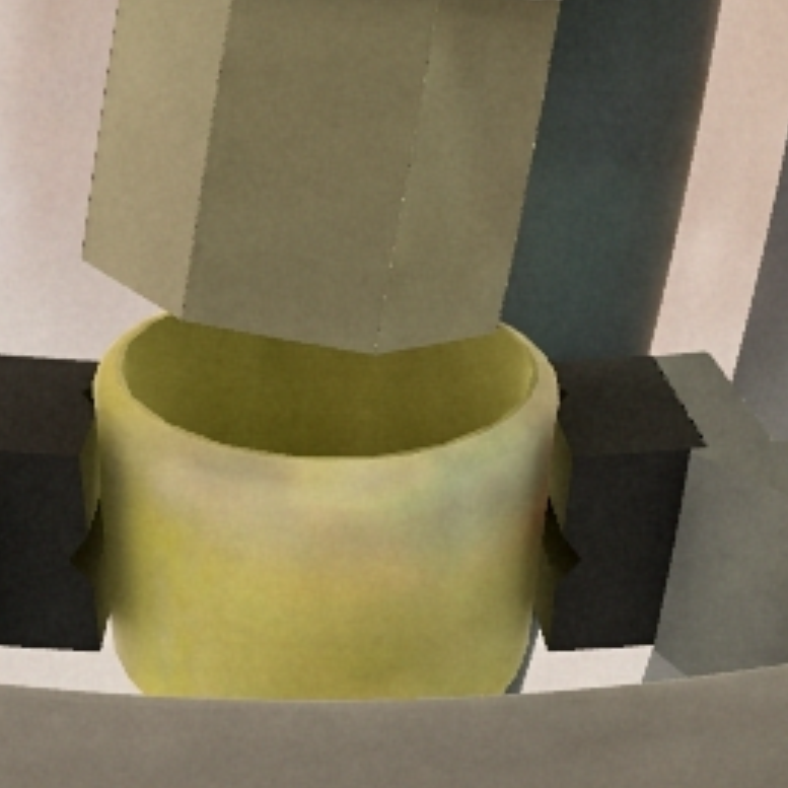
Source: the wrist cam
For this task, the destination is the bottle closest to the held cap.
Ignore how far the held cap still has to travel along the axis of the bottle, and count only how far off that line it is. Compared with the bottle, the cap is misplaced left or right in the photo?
Right

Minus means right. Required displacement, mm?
3 mm

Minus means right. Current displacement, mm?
-3 mm

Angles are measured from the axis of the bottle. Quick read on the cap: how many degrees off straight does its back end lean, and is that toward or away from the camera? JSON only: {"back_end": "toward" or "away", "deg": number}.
{"back_end": "away", "deg": 4}

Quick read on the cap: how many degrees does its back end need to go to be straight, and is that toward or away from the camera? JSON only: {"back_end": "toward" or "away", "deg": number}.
{"back_end": "toward", "deg": 4}

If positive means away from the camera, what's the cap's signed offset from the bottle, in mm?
+6 mm

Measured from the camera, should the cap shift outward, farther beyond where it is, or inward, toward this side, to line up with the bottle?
Inward

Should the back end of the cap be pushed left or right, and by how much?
Left, 8°

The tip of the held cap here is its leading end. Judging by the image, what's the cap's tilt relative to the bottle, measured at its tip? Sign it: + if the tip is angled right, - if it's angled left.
-8°
